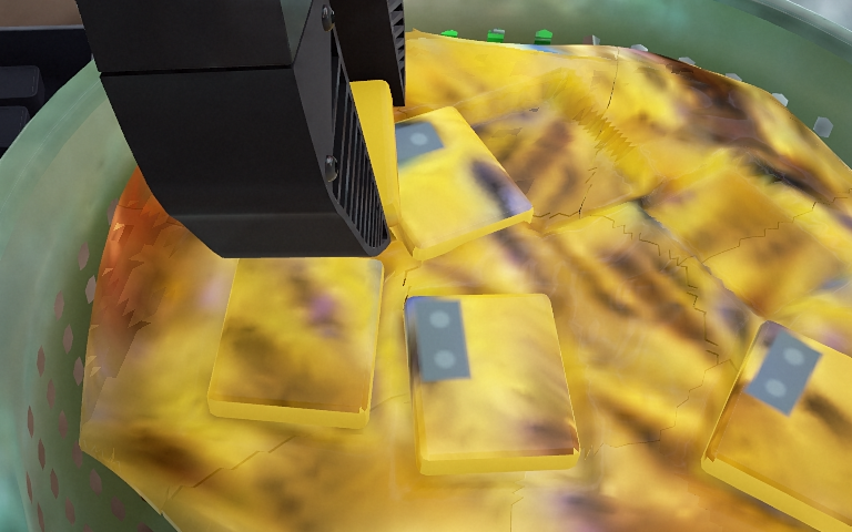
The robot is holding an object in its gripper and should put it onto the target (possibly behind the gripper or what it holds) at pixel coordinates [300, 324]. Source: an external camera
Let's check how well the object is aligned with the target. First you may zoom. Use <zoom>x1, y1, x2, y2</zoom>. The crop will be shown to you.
<zoom>0, 40, 480, 520</zoom>
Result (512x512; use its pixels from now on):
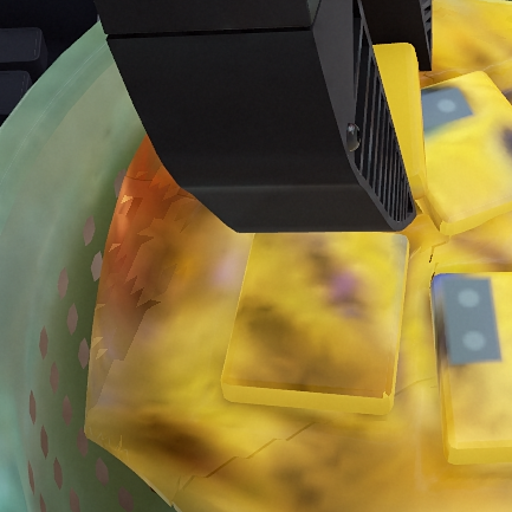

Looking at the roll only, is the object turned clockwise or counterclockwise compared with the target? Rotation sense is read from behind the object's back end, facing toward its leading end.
Counterclockwise

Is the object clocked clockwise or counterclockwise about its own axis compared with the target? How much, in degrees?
Counterclockwise, 7°

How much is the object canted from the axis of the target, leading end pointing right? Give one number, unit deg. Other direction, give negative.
15

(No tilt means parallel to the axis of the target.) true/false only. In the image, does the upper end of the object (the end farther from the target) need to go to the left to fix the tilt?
false

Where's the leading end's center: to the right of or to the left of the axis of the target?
Right

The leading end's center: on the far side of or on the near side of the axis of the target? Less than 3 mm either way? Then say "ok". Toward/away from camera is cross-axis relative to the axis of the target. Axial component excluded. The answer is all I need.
Far side

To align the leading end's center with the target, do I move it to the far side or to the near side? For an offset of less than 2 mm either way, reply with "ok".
Near side

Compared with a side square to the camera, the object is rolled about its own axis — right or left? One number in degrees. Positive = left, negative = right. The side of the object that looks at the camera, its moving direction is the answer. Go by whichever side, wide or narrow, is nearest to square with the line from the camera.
13

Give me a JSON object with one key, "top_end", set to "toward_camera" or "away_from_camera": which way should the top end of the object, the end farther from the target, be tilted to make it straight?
{"top_end": "toward_camera"}

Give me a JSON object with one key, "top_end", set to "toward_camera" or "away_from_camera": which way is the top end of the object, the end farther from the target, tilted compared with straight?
{"top_end": "away_from_camera"}

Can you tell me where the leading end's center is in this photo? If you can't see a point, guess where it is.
(344, 139)

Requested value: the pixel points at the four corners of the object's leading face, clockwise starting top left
(269, 86), (418, 59), (429, 200), (260, 230)

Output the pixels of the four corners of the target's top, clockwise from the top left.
(255, 217), (410, 232), (393, 400), (218, 384)

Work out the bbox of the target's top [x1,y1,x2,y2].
[218, 217, 410, 400]

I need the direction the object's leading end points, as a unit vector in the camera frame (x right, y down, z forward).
[0.17, 0.63, 0.76]

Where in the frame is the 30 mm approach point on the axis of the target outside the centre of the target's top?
(317, 202)

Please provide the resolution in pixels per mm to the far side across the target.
4.2

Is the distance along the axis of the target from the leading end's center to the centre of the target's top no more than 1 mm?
No

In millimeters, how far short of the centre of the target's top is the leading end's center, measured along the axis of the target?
19.1 mm

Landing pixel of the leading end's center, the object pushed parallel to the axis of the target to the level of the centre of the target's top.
(343, 203)
